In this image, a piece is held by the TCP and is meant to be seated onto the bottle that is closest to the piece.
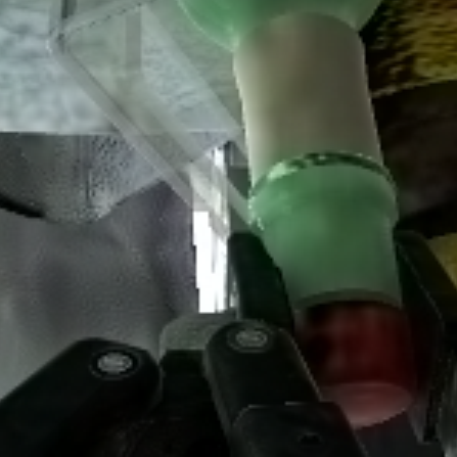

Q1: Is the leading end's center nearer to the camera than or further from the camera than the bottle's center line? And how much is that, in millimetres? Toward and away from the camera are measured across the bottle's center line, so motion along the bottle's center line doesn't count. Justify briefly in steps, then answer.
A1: Leading end at (337, 331), bottle at (337, 322)
Gap along the axis ≈ 0.6 mm
Pushed straight on, it lands at (337, 328)
Its miss has a component of 6.4 px further from the camera
Scale that way ≈ 2.67 px/mm
Offset = 6.4 / 2.67 = 2.4 mm
Answer: further, 2.4 mm
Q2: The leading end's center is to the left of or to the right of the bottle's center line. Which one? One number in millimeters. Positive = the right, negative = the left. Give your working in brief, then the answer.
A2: Leading end at (337, 331), bottle at (337, 322)
Gap along the axis ≈ 0.6 mm
Pushed straight on, it lands at (337, 328)
Its miss has a component of 1.4 px to the left
Scale that way ≈ 6.11 px/mm
Offset = 1.4 / 6.11 = 0.2 mm
Answer: -0.2
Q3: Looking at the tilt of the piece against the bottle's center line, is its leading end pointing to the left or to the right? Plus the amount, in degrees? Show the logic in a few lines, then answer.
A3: Leading end at (337, 331)
10 mm back along its center line: (344, 388)
If it were straight, that would be at (344, 387)
The difference has a component of 0.1 px to the right
At about 6.27 px/mm, that's 0.1 / 6.27 = 0.0 mm
Its tail end leans asin(0.0 / 10) = 0° that way
Answer: 0°
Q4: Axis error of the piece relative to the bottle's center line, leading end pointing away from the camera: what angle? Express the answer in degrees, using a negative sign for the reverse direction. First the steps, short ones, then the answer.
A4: If it were straight, the piece would be seen about 65° from end-on
It's seen about 65° from end-on
Its tail end leans 65 - 65 = 0°
Answer: 0
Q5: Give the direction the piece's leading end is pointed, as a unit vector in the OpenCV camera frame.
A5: [-0.02, -0.83, 0.56]
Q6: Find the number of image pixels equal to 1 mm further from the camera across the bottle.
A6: 2.7
